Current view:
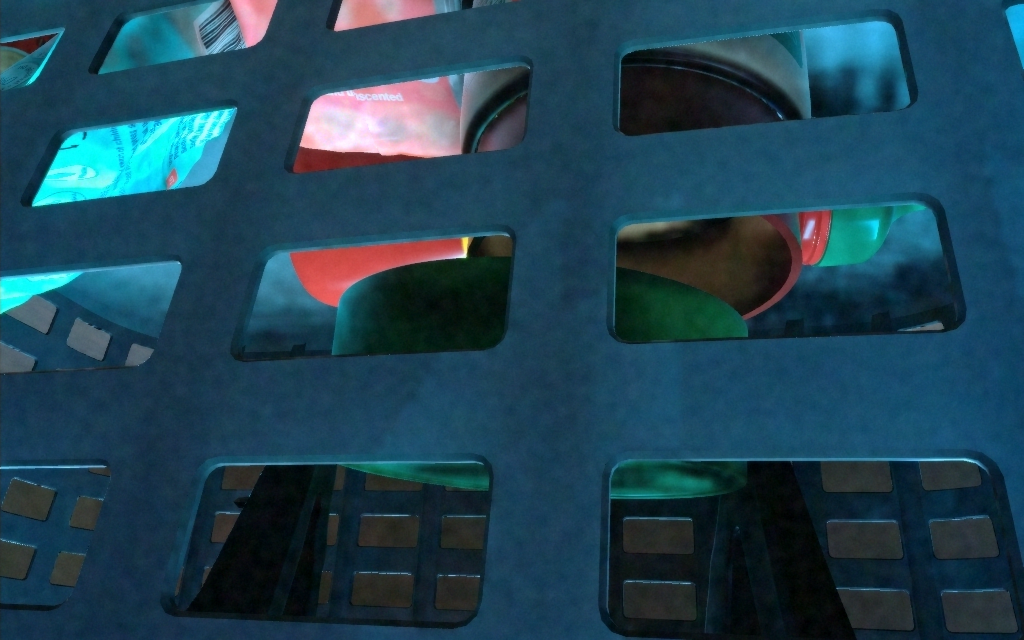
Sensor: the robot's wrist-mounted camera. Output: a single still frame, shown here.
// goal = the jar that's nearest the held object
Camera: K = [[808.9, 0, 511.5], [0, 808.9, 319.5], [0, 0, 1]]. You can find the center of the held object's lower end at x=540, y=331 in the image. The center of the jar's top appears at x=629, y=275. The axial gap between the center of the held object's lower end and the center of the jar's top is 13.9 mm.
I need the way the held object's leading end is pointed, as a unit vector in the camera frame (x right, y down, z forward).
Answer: [0.08, -0.95, 0.30]

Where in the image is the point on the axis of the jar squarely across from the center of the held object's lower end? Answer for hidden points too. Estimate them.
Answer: x=628, y=346

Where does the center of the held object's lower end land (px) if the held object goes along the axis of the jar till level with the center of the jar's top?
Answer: x=544, y=259

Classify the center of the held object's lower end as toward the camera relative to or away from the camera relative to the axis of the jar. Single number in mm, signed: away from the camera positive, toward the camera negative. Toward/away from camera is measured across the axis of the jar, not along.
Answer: -4.9

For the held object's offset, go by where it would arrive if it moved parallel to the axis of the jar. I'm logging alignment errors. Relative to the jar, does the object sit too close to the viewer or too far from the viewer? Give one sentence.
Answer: It sits too close to the viewer.

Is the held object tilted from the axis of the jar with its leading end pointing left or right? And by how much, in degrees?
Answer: right, 1°

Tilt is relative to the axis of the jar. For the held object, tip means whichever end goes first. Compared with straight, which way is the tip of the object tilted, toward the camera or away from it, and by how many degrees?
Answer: Toward the camera, 7°
